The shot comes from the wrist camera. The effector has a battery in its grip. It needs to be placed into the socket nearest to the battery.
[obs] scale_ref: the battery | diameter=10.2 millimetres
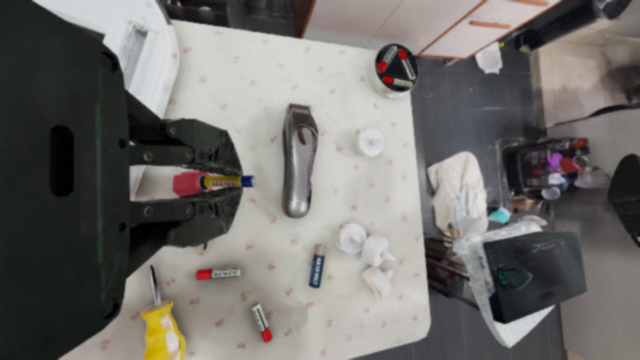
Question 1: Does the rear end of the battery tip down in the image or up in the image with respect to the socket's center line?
down
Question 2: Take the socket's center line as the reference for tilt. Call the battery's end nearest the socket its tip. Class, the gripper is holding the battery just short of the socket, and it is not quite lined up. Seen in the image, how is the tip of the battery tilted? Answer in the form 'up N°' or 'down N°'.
up 6°
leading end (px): [207, 181]
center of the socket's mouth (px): [204, 182]
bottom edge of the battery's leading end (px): [207, 187]
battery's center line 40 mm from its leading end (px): [249, 181]
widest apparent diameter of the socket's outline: 15 px
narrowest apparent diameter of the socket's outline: 9 px
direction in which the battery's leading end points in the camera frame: [-0.98, 0.01, 0.18]
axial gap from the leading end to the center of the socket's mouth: 3.9 mm
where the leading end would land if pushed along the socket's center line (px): [203, 182]
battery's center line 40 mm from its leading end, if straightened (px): [250, 176]
